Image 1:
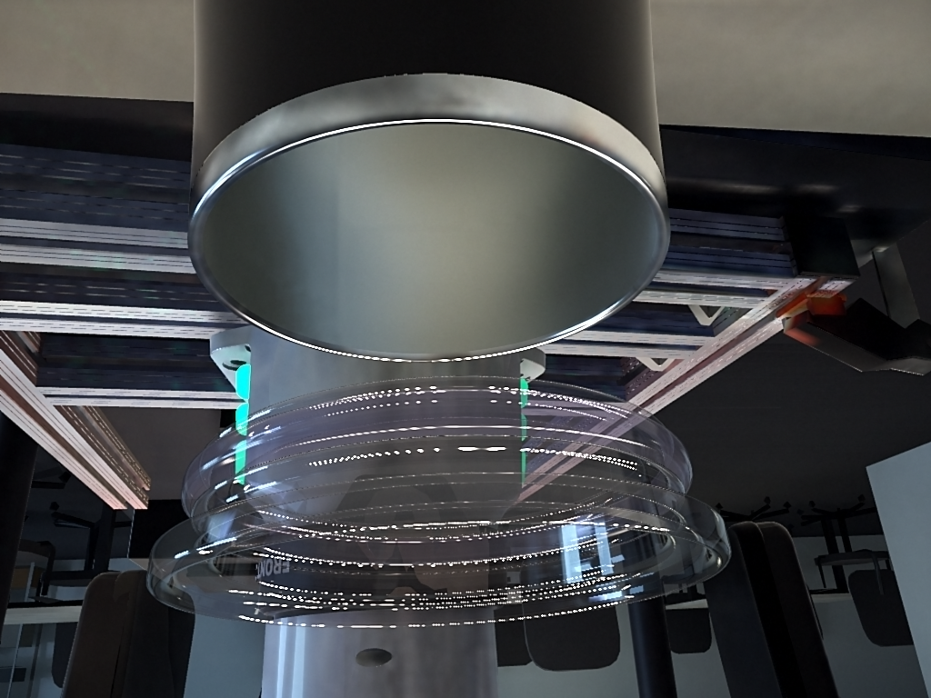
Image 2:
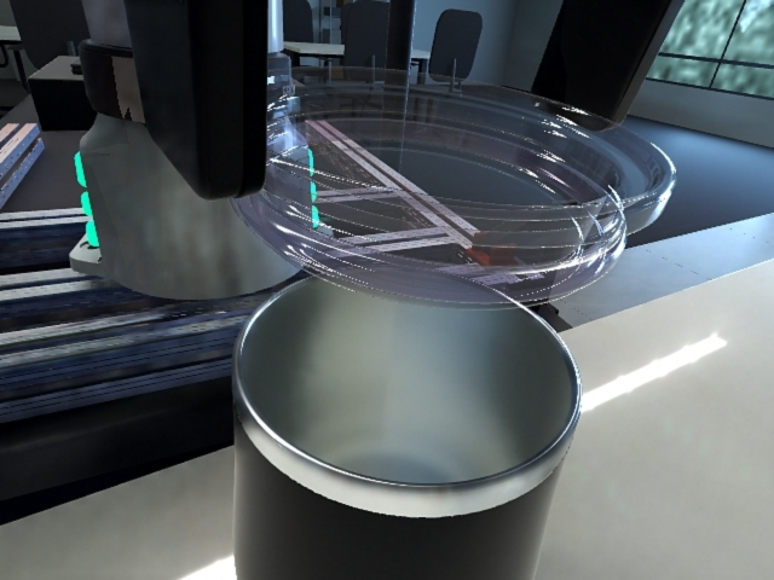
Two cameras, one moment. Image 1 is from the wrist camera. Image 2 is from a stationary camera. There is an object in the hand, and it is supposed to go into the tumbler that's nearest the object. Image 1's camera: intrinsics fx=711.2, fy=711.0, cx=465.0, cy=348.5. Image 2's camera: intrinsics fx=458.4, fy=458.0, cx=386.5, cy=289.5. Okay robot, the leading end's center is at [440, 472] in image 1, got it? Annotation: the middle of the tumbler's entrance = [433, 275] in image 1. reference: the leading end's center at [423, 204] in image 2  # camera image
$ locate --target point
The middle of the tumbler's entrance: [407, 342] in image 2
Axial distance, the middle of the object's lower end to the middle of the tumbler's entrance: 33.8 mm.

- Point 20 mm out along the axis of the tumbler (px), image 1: [437, 385]
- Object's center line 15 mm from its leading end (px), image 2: [437, 126]
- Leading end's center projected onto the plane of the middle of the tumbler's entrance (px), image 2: [405, 341]
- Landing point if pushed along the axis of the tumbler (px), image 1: [433, 277]
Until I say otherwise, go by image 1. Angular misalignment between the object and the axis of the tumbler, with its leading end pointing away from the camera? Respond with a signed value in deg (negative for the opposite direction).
5
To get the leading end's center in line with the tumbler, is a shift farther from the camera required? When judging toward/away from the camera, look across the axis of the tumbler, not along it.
No
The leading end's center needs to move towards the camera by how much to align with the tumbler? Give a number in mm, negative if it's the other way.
1
